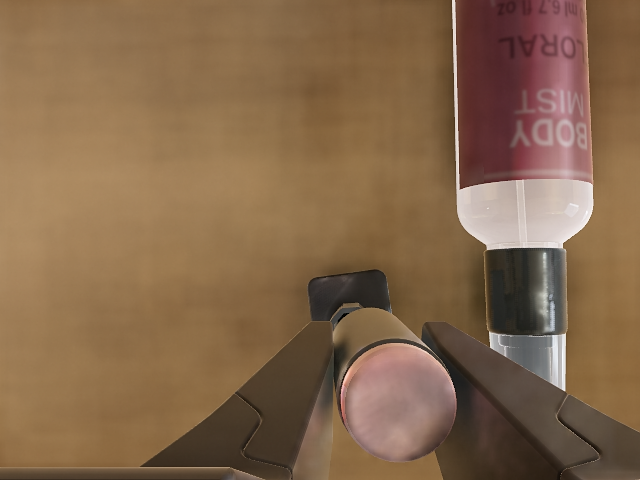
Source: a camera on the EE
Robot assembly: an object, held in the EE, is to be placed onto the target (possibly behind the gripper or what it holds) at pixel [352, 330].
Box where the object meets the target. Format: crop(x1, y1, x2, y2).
crop(300, 260, 440, 400)
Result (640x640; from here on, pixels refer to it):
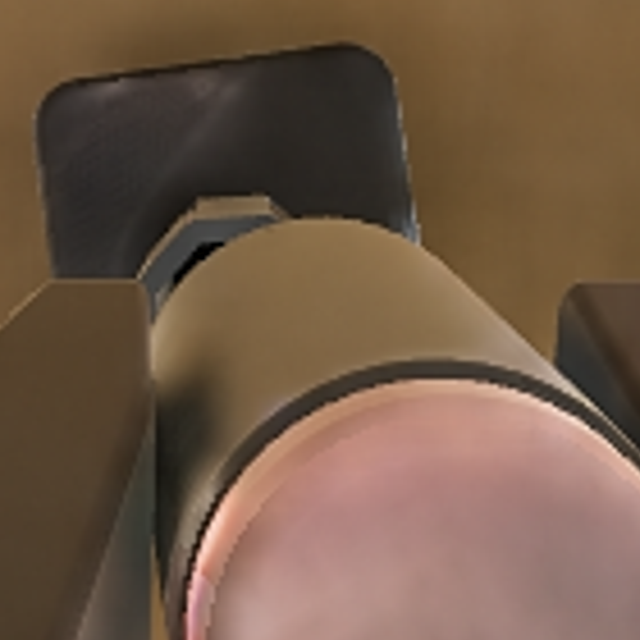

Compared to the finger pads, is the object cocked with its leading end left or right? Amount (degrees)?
0°

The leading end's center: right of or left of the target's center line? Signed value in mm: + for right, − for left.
4

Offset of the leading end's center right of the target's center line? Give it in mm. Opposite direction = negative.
4

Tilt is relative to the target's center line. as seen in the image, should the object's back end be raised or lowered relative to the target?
it should be raised.

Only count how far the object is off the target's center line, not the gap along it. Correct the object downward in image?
No

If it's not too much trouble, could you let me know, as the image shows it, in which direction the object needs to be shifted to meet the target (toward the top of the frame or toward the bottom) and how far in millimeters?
Toward the top of the frame, 1 mm
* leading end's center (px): (321, 403)
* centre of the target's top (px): (239, 322)
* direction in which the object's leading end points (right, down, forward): [0.00, 0.02, 1.00]
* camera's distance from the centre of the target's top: 15.6 cm
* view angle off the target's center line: 4°
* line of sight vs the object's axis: 10°
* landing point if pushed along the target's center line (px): (303, 348)
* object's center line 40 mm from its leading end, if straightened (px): (366, 538)
